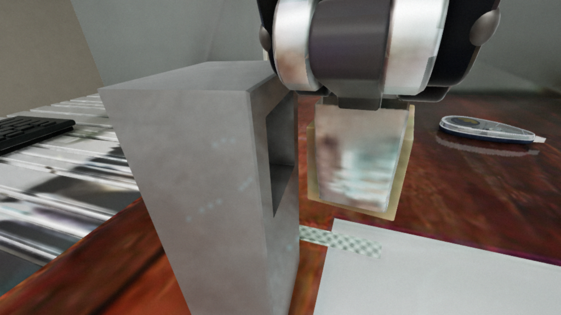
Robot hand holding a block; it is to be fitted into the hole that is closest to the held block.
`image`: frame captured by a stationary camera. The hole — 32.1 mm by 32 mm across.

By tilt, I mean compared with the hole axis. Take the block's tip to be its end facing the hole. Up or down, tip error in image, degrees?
Up 5°
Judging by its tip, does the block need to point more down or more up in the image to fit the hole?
down
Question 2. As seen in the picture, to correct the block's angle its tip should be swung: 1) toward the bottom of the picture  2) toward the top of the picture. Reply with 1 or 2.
1
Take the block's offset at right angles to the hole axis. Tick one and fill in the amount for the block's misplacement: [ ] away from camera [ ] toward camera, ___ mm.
Away from camera, 19 mm
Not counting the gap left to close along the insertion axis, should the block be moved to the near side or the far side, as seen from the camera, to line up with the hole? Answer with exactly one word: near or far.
near
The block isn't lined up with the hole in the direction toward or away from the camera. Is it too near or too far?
Too far
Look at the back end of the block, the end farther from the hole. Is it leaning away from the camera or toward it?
Toward it
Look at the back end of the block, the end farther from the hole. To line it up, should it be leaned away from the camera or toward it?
Away
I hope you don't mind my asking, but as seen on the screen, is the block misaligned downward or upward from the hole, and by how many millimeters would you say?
Upward, 1 mm
